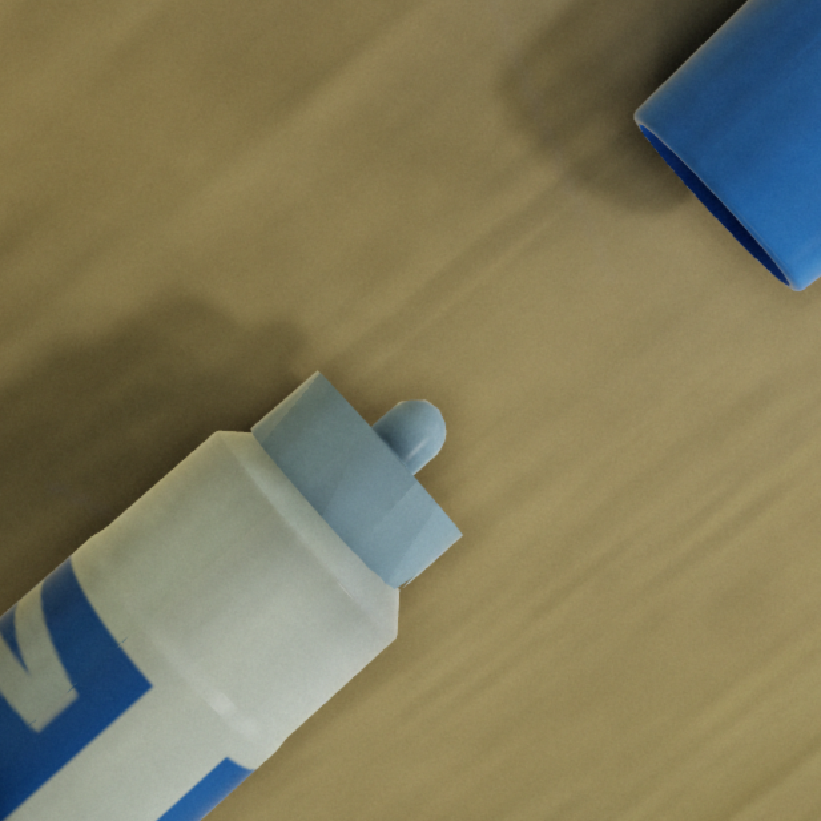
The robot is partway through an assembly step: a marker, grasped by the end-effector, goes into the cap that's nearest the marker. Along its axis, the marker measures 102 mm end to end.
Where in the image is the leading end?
(438, 409)
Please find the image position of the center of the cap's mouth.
(714, 204)
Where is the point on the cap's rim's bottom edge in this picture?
(790, 286)
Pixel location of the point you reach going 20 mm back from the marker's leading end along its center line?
(195, 625)
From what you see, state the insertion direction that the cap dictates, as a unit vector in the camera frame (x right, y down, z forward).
[0.73, -0.67, -0.10]
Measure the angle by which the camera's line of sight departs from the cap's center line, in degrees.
86
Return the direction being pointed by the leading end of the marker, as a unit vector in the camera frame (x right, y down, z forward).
[0.75, -0.66, 0.11]
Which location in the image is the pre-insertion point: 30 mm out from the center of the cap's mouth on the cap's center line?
(372, 512)
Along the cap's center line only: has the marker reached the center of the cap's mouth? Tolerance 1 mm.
no
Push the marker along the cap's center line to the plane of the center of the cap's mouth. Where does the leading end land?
(695, 177)
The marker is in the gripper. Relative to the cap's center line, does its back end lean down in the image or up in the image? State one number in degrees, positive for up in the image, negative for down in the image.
0
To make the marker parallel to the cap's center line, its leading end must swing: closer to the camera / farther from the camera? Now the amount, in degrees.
12 degrees closer
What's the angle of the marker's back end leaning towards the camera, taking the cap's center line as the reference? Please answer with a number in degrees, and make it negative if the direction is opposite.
12
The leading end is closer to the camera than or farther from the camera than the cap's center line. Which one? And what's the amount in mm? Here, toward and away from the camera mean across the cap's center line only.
4 mm closer
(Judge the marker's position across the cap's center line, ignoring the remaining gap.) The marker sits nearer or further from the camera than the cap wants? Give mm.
Nearer, 4 mm.
